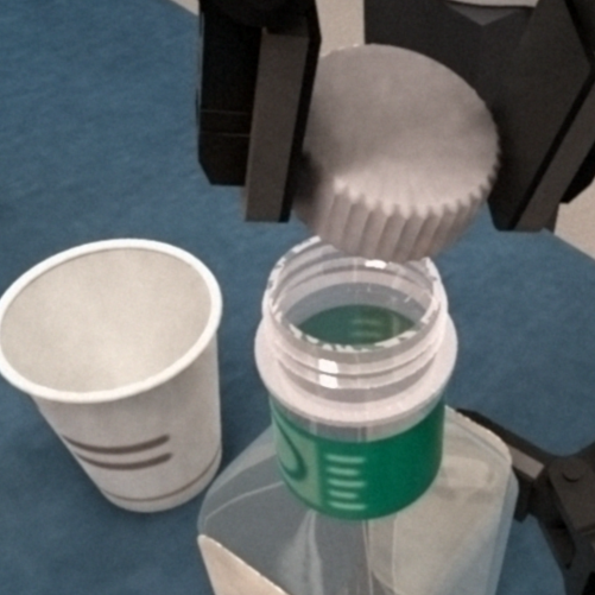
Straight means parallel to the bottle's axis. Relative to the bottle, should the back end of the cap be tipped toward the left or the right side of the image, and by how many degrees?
Toward the left side, 13 degrees
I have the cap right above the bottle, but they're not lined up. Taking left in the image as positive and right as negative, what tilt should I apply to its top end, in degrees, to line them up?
13°
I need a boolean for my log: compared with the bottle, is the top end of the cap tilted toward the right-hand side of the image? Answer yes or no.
yes
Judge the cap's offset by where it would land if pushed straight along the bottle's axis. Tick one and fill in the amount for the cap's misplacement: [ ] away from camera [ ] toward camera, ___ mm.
Away from camera, 14 mm
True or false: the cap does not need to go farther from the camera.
True
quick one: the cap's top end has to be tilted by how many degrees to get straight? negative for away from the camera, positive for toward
-14°
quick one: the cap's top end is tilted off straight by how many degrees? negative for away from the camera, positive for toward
+14°
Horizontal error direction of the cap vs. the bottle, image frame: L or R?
R
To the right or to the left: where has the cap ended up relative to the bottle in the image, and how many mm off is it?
To the right, 5 mm
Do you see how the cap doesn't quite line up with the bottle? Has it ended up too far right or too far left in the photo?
It's ended up too far right.
